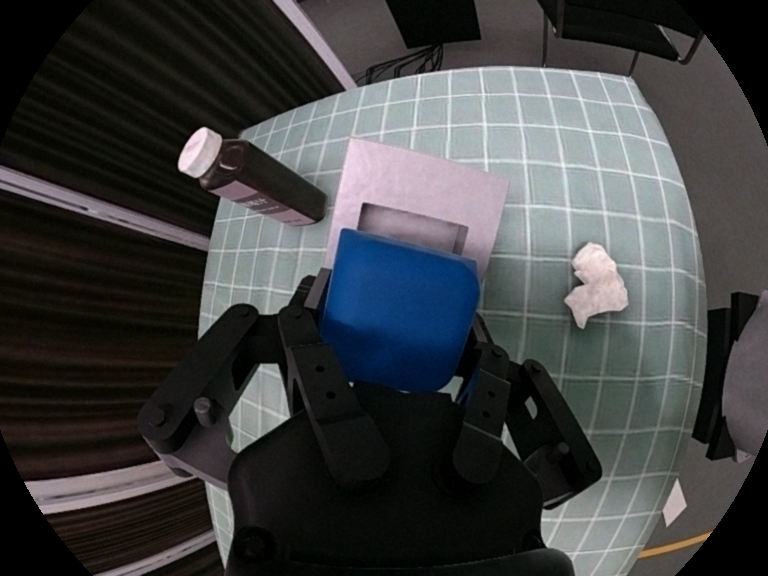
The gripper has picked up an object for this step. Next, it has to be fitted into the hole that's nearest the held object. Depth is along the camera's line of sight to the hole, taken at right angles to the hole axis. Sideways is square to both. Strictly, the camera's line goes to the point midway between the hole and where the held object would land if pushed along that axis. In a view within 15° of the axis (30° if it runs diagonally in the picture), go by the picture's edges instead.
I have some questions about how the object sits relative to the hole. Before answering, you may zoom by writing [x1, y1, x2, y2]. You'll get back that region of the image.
[290, 140, 570, 420]
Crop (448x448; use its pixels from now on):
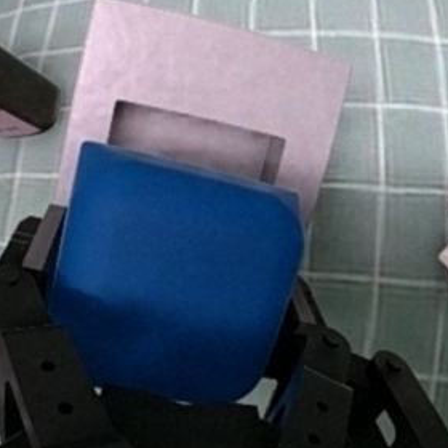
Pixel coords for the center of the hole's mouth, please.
(184, 203)
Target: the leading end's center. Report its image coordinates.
(158, 247)
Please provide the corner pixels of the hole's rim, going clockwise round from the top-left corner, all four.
(115, 99), (286, 138), (241, 293), (83, 268)
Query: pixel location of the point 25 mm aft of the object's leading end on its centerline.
(165, 266)
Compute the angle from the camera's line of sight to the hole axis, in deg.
18
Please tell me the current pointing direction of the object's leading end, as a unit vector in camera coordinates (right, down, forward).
[-0.07, -0.20, 0.98]
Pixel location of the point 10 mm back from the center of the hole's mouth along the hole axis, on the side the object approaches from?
(188, 210)
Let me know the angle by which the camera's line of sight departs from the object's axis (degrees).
14
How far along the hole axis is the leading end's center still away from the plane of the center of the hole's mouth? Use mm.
18.7 mm
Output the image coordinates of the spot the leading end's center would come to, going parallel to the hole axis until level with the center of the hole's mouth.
(153, 230)
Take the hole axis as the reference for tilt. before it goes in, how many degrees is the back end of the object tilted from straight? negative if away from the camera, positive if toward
+8°
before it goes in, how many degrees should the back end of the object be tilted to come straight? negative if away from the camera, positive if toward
-8°
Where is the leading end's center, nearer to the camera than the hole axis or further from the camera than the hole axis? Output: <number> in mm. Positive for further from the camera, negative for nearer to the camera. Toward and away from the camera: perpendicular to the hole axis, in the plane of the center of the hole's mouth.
+5.5
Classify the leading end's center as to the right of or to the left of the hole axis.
Left
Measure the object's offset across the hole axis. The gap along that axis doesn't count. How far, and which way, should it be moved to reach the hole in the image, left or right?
15.4 mm right
